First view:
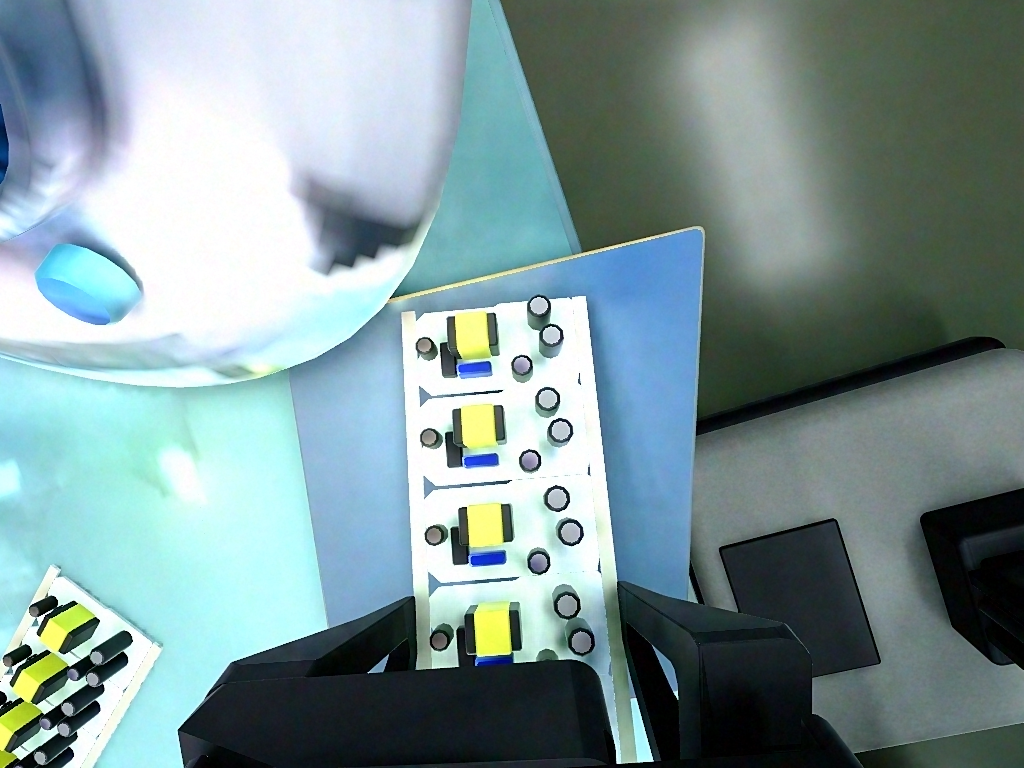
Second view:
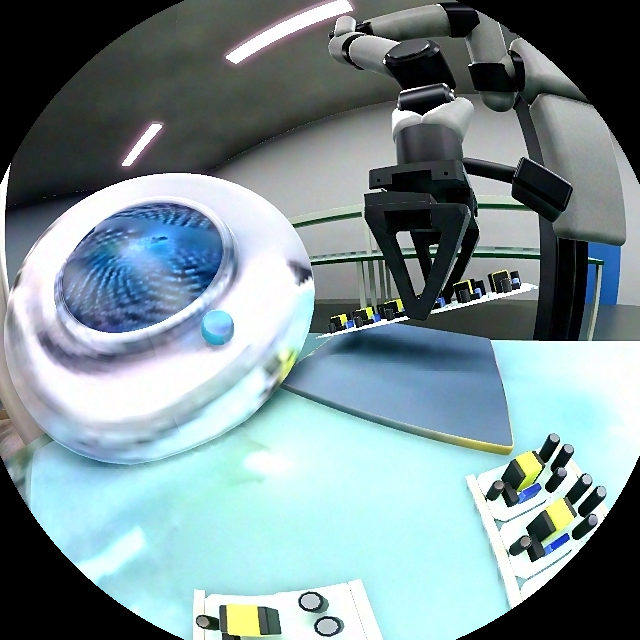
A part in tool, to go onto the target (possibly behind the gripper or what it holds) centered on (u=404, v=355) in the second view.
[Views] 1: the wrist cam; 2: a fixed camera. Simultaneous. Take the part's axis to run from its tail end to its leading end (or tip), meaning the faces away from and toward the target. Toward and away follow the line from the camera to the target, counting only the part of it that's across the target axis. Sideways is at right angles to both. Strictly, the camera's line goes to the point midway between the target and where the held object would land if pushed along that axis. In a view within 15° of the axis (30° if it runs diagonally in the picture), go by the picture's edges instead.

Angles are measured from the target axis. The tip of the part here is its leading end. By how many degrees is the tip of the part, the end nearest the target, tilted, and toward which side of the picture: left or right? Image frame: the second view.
13.2° to the right
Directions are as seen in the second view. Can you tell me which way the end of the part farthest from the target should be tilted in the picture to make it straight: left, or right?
Right
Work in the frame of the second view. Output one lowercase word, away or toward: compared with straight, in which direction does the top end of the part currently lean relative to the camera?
away
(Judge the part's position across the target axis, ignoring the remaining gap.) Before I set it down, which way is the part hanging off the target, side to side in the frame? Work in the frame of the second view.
Right
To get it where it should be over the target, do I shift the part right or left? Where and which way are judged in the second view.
left
